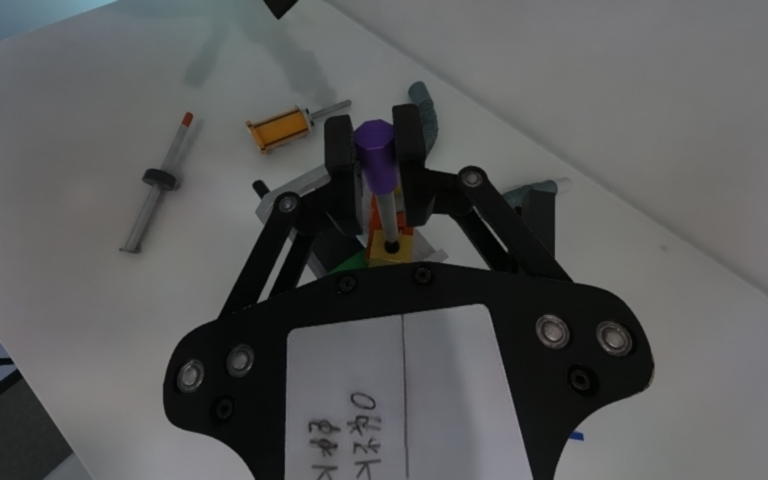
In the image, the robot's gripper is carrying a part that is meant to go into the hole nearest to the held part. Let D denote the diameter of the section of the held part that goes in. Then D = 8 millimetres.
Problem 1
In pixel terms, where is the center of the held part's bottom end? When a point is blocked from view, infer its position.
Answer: (391, 238)
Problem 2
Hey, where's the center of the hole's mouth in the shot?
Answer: (391, 246)
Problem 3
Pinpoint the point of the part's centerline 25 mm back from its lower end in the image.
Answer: (388, 216)
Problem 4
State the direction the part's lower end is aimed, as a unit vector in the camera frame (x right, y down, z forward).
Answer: [0.10, 0.43, 0.89]
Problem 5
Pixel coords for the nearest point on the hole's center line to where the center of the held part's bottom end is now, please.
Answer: (392, 244)
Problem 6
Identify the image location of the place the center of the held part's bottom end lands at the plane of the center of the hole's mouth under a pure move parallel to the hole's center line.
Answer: (391, 240)
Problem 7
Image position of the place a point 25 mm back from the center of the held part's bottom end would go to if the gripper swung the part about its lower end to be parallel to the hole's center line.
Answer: (398, 220)
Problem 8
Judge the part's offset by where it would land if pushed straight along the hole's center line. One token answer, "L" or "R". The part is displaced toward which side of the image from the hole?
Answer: L
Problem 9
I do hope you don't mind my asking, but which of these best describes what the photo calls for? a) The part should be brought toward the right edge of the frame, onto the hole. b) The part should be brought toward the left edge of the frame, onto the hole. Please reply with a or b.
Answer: a
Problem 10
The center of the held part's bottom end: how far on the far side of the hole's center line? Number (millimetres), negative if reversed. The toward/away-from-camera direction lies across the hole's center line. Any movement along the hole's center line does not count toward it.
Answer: +3.2
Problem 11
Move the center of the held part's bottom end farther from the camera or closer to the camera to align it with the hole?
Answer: Closer
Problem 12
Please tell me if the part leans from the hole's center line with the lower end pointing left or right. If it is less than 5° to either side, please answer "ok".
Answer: Right
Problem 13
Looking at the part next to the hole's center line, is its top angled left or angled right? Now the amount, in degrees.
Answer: 12.2° left
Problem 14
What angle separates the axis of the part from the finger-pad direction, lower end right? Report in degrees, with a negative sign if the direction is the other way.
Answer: 0.0
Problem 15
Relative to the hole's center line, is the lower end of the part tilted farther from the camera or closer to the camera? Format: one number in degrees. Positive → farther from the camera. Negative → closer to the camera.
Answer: -0.5
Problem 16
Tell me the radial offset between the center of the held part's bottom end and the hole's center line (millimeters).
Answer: 3.5
